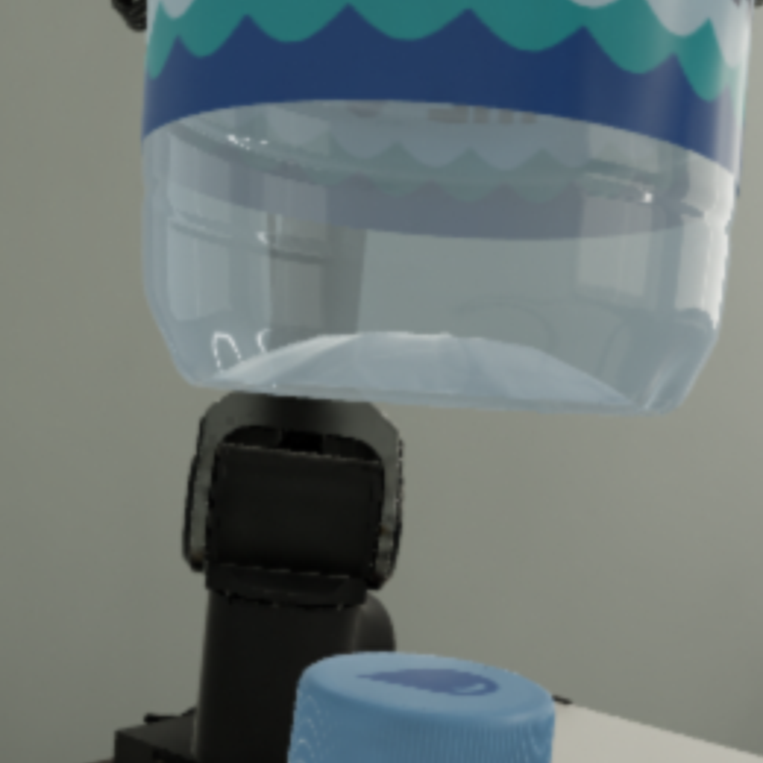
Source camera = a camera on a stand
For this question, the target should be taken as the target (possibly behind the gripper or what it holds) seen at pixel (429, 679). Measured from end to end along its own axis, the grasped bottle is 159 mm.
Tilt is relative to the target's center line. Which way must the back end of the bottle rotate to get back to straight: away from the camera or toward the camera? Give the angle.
Toward the camera, 1.6°
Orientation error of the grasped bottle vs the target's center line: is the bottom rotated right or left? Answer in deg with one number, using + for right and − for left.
2.8
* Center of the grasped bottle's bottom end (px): [428, 401]
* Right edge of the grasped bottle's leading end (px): [676, 418]
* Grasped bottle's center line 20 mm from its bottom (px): [439, 221]
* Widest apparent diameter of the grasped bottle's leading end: 506 px
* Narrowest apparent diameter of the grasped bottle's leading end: 16 px
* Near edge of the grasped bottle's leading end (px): [423, 392]
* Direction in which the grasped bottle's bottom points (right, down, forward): [-0.07, 0.99, 0.11]
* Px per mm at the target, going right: 8.3
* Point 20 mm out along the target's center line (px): [448, 514]
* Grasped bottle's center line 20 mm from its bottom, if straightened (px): [448, 221]
